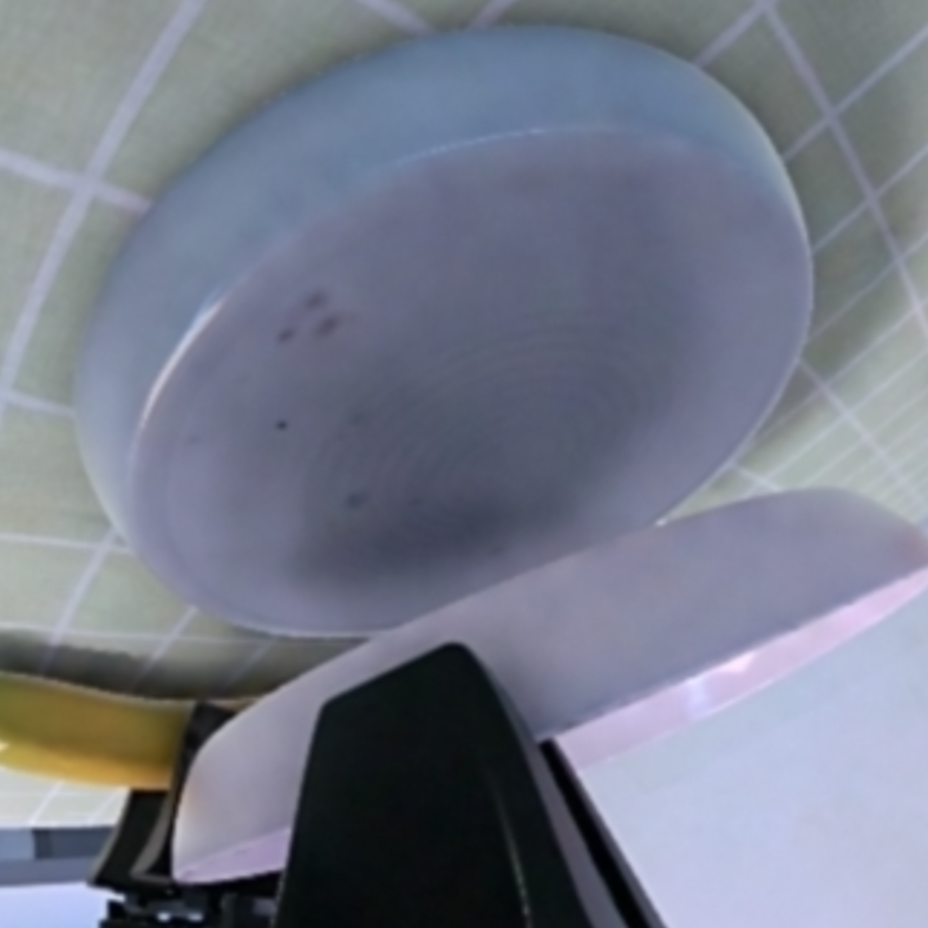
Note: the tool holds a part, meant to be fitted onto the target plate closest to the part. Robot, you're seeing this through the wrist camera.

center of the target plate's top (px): [507, 467]
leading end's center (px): [544, 675]
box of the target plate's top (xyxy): [129, 140, 813, 639]
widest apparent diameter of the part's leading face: 722 px
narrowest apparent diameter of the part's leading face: 151 px
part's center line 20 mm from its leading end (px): [576, 752]
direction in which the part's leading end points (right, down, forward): [-0.34, -0.84, 0.42]
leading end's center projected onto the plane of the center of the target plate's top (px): [484, 536]
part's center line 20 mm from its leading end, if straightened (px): [577, 750]
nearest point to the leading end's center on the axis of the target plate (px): [580, 623]
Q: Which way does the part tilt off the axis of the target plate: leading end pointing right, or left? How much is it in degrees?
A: right, 1°
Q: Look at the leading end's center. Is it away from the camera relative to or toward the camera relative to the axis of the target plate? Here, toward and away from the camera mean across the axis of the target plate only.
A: away
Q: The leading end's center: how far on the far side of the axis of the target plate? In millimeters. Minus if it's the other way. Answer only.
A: 27.0
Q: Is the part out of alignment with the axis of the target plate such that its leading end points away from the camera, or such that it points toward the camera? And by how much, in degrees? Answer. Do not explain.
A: toward, 4°
